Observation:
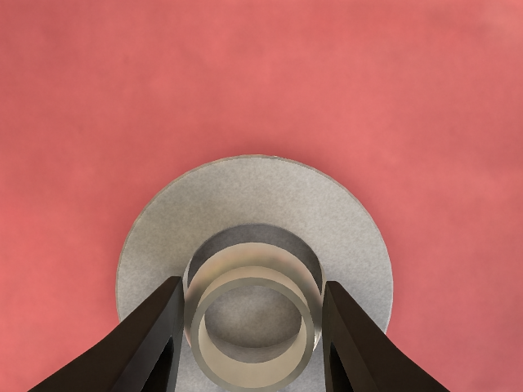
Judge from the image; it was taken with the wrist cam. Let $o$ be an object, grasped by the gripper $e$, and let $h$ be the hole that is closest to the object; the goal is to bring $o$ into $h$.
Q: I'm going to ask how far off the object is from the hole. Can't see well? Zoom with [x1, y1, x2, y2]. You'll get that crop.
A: [80, 102, 370, 392]
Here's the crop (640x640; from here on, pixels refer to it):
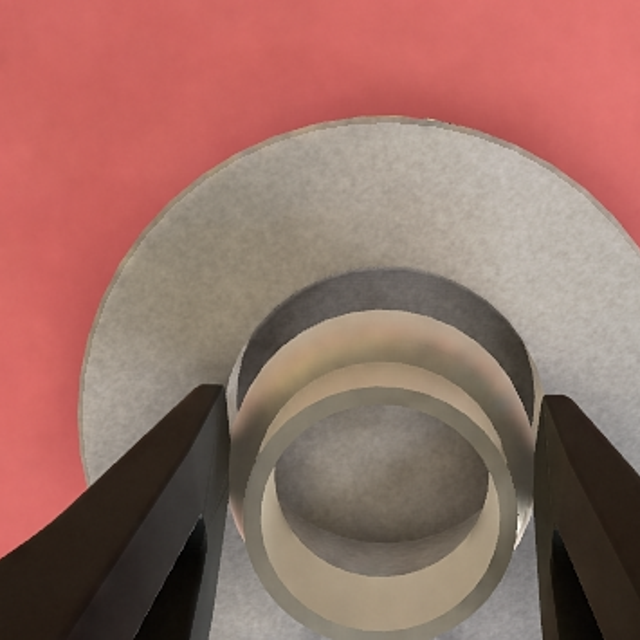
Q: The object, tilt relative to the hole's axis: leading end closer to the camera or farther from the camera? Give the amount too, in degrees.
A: Closer, 1.3°
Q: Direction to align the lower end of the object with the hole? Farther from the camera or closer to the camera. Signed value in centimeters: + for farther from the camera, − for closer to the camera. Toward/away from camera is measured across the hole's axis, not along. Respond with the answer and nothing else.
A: -0.2
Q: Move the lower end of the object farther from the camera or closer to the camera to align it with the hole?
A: Closer
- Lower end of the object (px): x=382, y=454
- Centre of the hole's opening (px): x=385, y=425
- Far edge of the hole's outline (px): x=380, y=580
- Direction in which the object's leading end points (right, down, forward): [-0.01, -0.13, 0.99]
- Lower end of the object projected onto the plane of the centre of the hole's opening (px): x=382, y=441
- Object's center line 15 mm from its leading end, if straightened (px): x=380, y=504
